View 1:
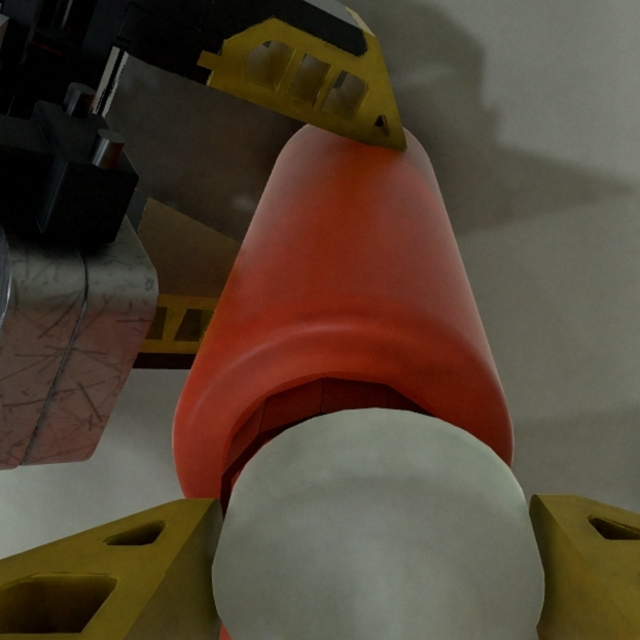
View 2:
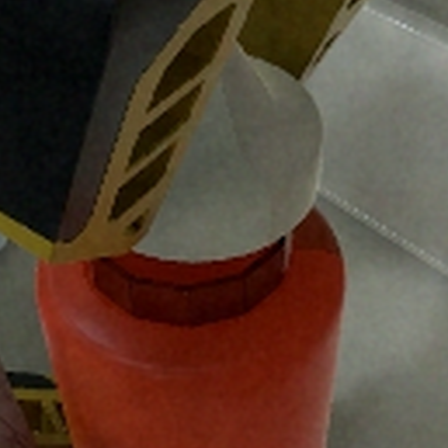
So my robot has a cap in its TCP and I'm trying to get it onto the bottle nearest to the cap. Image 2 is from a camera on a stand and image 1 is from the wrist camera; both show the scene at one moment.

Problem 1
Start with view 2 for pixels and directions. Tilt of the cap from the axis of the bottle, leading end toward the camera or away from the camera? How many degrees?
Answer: away, 2°

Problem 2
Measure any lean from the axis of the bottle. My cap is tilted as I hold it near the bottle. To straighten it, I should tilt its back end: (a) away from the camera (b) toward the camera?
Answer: a

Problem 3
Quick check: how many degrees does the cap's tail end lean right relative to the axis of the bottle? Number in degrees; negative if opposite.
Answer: -1

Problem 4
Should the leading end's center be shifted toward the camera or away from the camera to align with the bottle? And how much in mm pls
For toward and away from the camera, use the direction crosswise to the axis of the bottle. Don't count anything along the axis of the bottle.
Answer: toward, 5.0 mm
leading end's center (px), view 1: (377, 526)
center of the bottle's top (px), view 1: (339, 516)
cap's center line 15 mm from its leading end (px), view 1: (376, 623)
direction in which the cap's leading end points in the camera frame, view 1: [0.05, -0.39, 0.92]
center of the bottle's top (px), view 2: (186, 211)
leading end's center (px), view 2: (197, 176)
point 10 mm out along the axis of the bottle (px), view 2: (184, 165)
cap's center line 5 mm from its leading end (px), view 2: (196, 153)
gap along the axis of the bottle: 3.3 mm
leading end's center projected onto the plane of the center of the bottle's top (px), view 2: (198, 191)
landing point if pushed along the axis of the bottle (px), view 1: (376, 508)

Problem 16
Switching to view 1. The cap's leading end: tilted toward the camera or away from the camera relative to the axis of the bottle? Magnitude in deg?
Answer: toward, 1°
